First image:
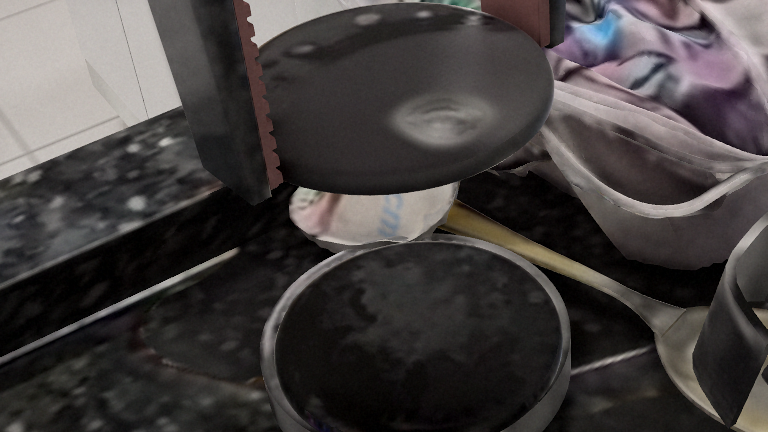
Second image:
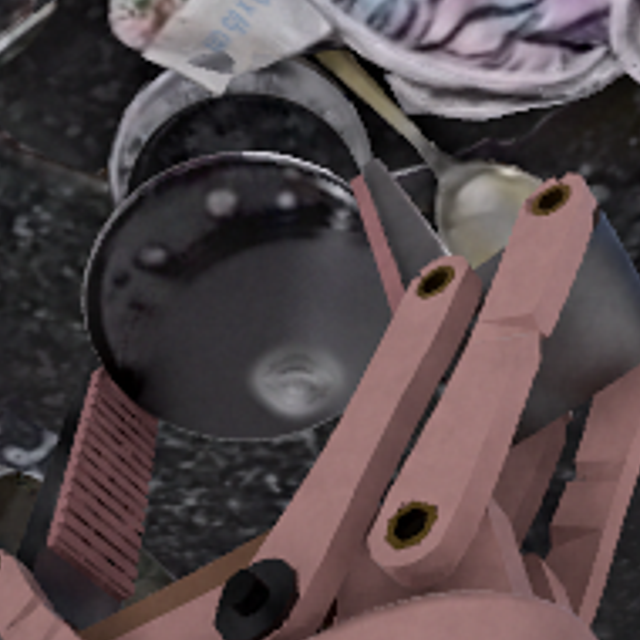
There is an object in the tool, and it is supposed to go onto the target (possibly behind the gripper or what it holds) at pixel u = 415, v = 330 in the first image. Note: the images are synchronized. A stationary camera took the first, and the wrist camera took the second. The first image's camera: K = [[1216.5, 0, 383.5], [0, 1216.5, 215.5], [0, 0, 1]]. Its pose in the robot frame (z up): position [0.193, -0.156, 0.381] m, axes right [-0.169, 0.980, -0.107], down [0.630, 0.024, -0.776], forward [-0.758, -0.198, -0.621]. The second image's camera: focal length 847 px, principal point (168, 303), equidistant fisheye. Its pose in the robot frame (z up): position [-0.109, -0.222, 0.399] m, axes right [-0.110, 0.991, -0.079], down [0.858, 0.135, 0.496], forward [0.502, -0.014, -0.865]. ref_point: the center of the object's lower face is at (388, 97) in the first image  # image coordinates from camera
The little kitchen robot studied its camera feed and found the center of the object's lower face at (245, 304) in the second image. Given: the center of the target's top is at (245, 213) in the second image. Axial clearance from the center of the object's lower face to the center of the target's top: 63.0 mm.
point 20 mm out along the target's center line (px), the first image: (408, 268)
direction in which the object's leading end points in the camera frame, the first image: [0.09, 0.78, 0.61]
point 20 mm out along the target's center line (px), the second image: (245, 244)
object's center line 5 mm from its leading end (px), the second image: (245, 316)
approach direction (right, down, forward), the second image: [0.08, -0.50, 0.86]
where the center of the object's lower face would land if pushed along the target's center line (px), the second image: (245, 193)
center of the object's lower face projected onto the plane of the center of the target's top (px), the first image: (415, 312)
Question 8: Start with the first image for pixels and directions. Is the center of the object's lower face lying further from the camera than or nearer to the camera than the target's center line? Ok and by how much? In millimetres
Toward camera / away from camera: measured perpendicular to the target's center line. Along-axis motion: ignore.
further, 6.3 mm
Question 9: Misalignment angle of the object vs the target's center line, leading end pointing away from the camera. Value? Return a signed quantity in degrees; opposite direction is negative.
-0.5
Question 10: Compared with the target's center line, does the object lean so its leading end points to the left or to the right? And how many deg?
left, 0.9°
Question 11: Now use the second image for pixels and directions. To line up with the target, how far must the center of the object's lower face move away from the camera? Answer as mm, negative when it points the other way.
6.3
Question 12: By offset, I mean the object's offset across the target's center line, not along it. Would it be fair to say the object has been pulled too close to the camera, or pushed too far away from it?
pulled
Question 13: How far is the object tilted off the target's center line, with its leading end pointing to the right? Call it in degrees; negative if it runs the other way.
-0.9
